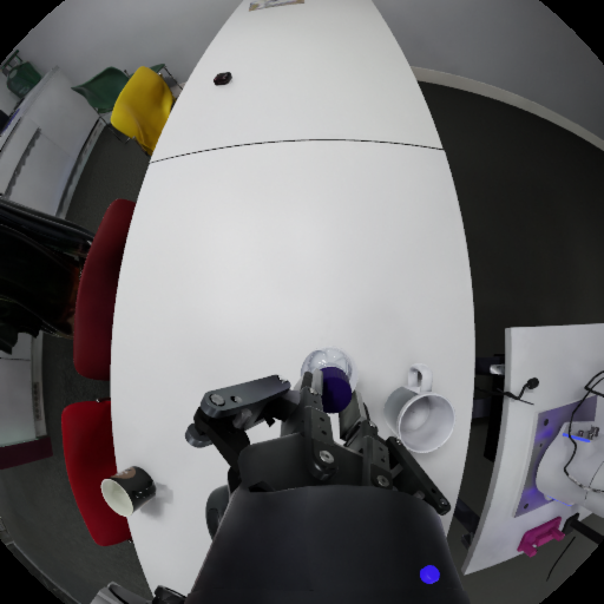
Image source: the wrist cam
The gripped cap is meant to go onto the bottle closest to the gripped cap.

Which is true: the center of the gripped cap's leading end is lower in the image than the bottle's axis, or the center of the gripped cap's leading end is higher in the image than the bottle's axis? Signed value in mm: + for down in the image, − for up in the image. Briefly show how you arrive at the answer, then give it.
Leading end at (330, 383), bottle at (329, 379)
Gap along the axis ≈ 33.9 mm
Pushed straight on, it lands at (329, 378)
Its miss has a component of 0.4 px up in the image
Scale that way ≈ 1.07 px/mm
Offset = 0.4 / 1.07 = 0.4 mm
Final answer: -0.4

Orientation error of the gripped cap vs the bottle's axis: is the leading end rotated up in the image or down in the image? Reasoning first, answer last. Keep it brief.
Leading end at (330, 383)
20 mm back along its center line: (331, 393)
If it were straight, that would be at (330, 387)
The difference has a component of 6.5 px down in the image
At about 1.35 px/mm, that's 6.5 / 1.35 = 4.8 mm
Its tail end leans asin(4.8 / 20) = 14° that way, so its leading end points up in the image
Final answer: Up
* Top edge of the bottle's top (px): (329, 362)
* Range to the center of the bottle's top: 24.7 cm
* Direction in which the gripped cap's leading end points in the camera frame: [0.05, -0.07, 1.00]
